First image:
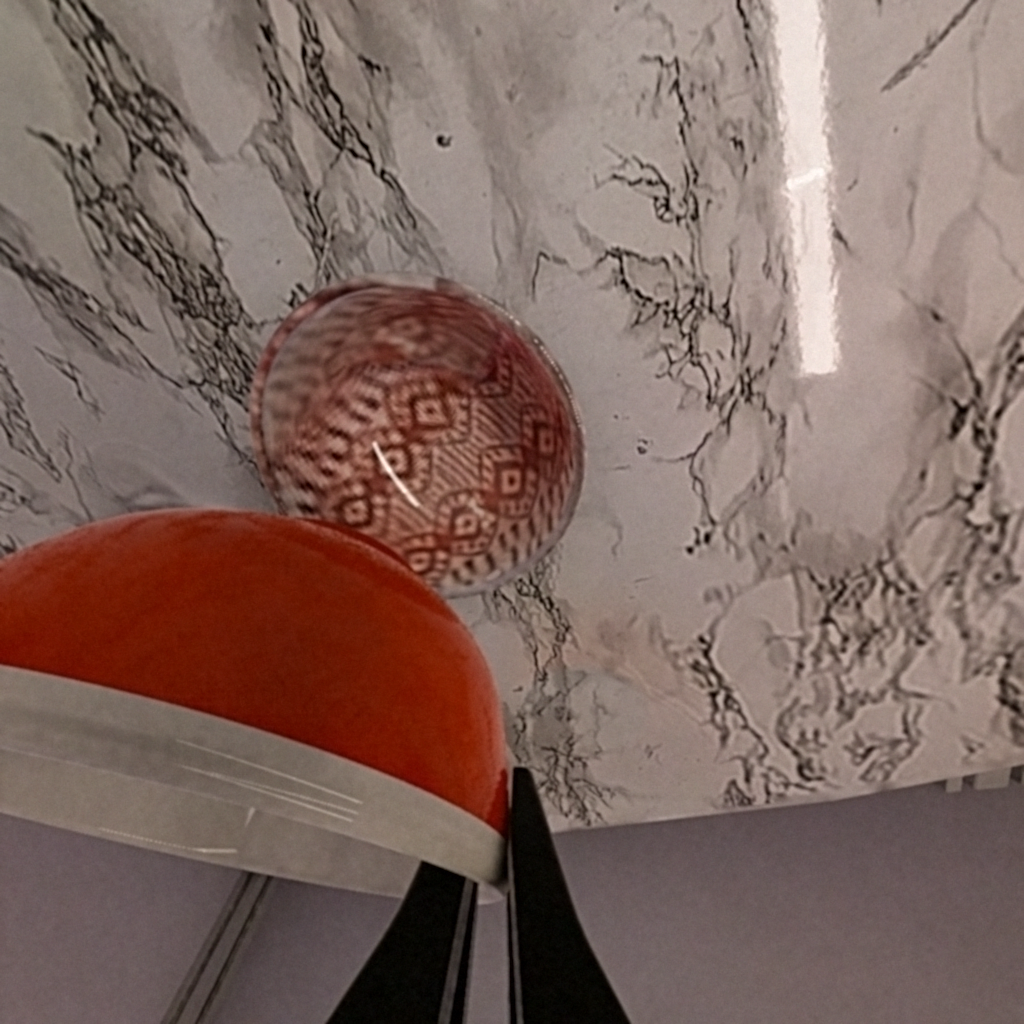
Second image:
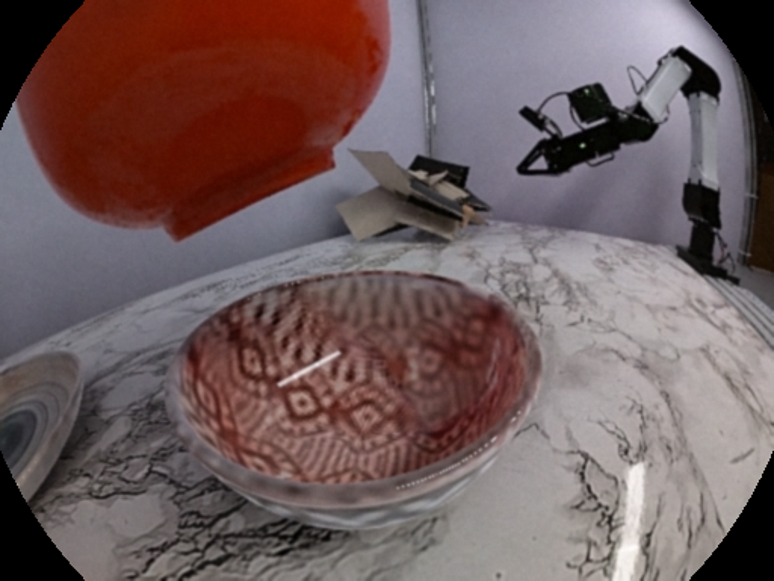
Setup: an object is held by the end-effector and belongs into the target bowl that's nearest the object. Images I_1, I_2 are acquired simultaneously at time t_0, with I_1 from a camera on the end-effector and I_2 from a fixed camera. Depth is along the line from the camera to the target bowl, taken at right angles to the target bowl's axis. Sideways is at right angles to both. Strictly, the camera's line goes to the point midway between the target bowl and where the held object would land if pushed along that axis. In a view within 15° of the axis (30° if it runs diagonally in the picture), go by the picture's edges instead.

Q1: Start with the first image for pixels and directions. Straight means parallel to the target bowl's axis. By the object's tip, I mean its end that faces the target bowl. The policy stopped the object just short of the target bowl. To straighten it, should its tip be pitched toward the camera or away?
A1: Its tip should be pitched away from the camera.

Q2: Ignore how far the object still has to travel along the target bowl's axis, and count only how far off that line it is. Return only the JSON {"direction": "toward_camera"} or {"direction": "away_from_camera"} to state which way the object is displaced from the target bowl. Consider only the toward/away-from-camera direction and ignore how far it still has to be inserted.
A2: {"direction": "away_from_camera"}
